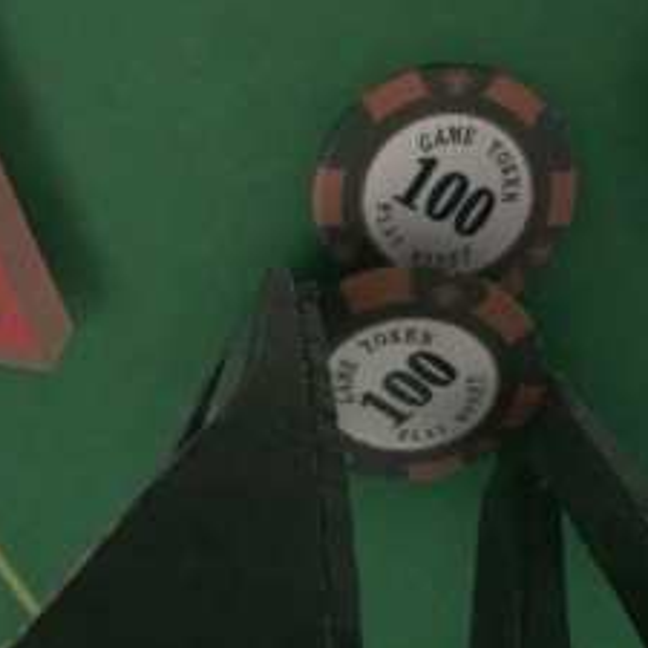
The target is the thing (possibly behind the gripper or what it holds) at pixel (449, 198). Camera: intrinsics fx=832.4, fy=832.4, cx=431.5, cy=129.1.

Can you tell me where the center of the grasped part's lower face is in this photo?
[408, 371]
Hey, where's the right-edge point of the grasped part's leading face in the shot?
[539, 336]
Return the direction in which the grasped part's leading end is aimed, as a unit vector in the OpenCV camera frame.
[-0.08, -0.47, 0.88]
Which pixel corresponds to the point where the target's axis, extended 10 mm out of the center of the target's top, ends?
[462, 223]
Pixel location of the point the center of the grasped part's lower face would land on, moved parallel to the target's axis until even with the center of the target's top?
[403, 350]
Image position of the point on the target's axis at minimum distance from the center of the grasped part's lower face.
[456, 212]
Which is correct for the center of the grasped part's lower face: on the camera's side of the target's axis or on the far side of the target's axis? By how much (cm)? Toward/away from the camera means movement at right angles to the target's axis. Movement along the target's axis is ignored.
Far side, 2.09 cm
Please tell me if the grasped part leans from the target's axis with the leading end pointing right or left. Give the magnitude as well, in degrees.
Right, 8.8 degrees
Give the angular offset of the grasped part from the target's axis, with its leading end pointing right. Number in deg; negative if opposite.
8.8
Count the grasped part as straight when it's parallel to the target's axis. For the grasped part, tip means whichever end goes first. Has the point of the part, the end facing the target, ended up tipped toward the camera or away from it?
Toward the camera
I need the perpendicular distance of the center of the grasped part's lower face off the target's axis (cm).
2.54 cm
